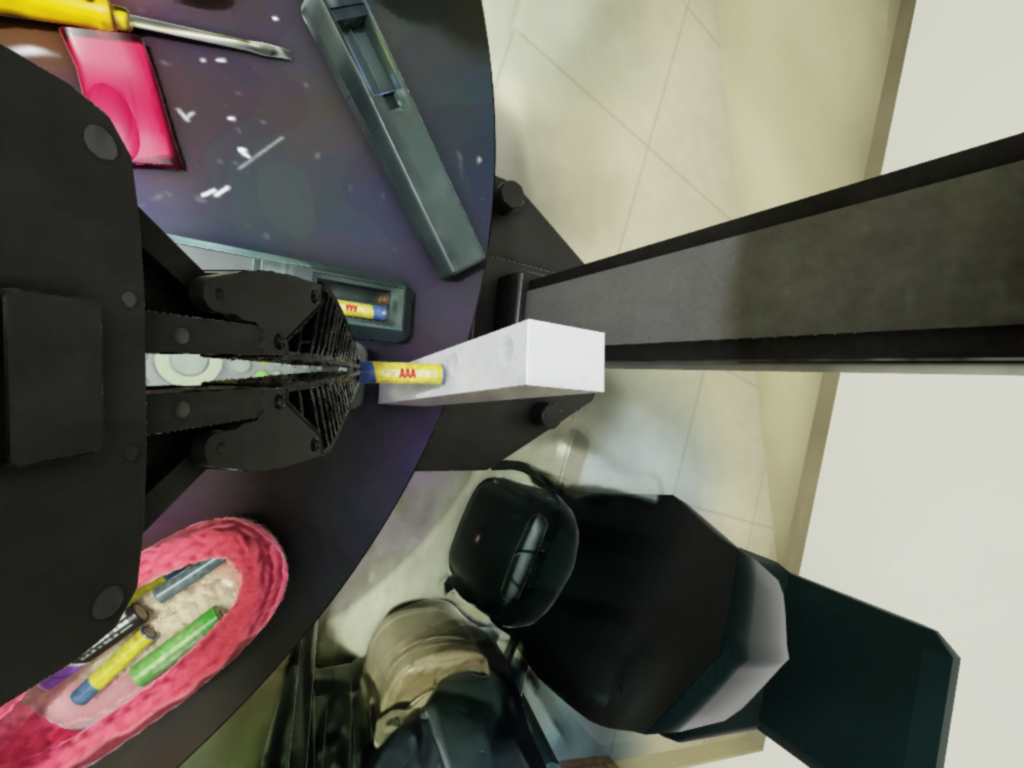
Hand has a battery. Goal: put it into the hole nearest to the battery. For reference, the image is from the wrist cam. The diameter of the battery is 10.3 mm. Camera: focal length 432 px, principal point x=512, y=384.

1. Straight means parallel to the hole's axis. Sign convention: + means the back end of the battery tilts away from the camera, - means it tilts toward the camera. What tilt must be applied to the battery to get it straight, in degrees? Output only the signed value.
-8.4

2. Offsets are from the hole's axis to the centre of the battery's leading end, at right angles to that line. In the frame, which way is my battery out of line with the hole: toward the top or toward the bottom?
bottom

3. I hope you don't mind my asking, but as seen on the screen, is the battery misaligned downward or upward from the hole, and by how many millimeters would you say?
Downward, 5.2 mm

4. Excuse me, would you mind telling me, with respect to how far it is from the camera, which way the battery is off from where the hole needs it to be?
Too far from the camera

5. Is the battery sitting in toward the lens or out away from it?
out

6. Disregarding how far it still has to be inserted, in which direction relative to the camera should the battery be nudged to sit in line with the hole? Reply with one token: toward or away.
toward

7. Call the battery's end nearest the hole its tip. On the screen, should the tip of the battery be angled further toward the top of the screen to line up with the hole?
No
